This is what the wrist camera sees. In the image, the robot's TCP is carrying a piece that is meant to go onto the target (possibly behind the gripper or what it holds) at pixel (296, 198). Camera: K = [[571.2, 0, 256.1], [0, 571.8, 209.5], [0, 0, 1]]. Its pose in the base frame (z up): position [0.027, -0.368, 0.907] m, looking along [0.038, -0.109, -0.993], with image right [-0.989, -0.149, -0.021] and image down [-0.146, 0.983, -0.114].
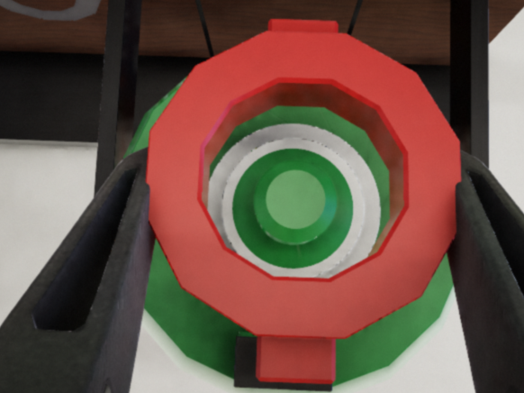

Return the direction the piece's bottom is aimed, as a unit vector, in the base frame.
[0.00, 0.09, -1.00]
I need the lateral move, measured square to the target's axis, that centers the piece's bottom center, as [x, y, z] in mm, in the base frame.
[0.1, 0.3, 0.0]
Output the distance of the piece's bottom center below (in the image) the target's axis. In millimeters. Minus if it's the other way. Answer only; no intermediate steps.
-0.3
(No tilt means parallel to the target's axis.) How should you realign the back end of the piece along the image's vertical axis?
Tilt it down
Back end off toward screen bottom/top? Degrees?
Toward screen top, 5°
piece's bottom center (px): (298, 192)
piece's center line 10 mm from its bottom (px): (301, 180)
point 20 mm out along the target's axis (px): (300, 185)
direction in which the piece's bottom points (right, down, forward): [0.00, 0.21, 0.98]
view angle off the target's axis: 8°
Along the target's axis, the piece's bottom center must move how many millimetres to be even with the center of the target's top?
Hard to tell when looking along the axis: roughly 0 to 12 mm. A side view would settle it.
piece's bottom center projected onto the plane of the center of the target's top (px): (296, 197)
